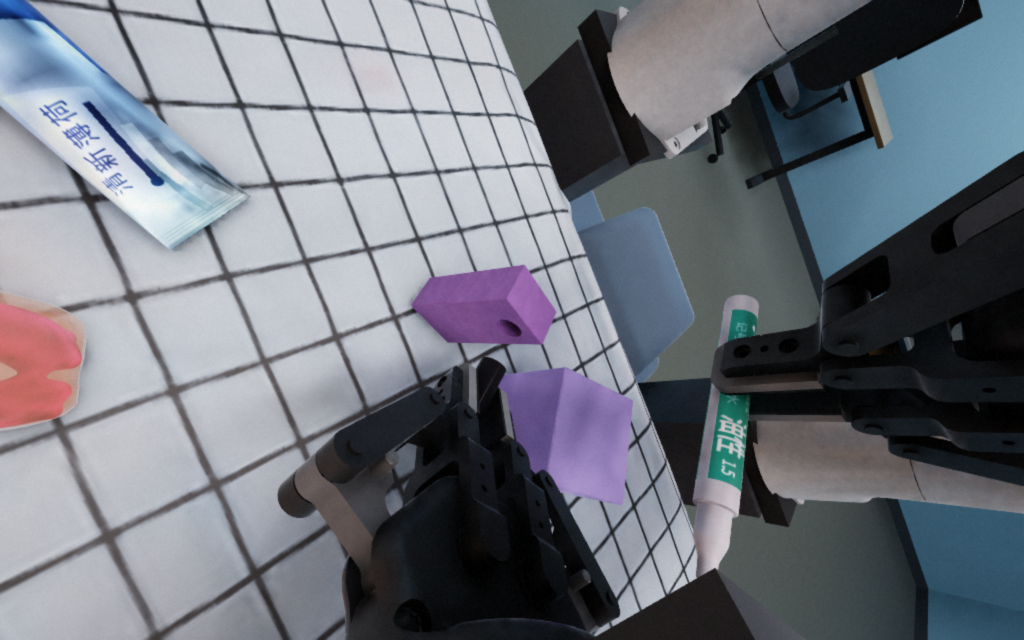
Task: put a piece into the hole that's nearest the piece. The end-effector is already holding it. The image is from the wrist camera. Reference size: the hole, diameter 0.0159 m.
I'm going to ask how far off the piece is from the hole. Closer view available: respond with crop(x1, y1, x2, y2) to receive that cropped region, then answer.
crop(450, 290, 560, 400)
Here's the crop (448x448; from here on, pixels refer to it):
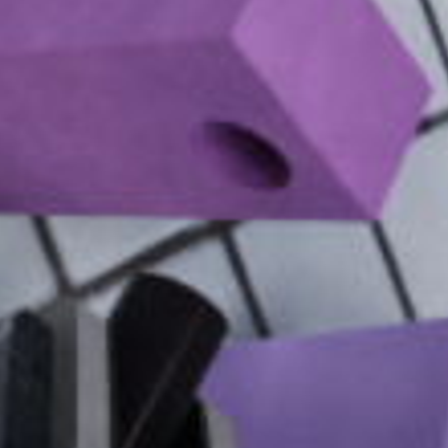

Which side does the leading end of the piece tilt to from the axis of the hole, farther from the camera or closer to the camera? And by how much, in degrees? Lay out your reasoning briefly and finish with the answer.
Leading end at (177, 304)
10 mm back along its center line: (143, 369)
If it were straight, that would be at (145, 369)
The difference has a component of 0.2 px farther from the camera
At about 2.81 px/mm, that's 0.2 / 2.81 = 0.1 mm
Its back end leans asin(0.1 / 10) = 1° that way, so its leading end points closer to the camera
Answer: closer, 1°

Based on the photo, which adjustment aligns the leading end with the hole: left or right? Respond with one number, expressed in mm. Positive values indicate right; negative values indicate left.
-1.7

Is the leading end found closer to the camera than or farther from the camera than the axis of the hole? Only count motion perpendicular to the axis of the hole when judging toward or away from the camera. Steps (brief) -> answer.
Leading end at (177, 304), hole at (238, 156)
Gap along the axis ≈ 26.2 mm
Pushed straight in, it lands at (256, 147)
Its miss has a component of 15.5 px closer to the camera
Scale that way ≈ 3.48 px/mm
Offset = 15.5 / 3.48 = 4.5 mm
Answer: closer
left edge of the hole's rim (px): (187, 130)
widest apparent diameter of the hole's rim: 113 px
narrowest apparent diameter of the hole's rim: 54 px
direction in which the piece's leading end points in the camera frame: [0.41, -0.77, 0.49]
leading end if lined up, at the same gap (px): (160, 310)
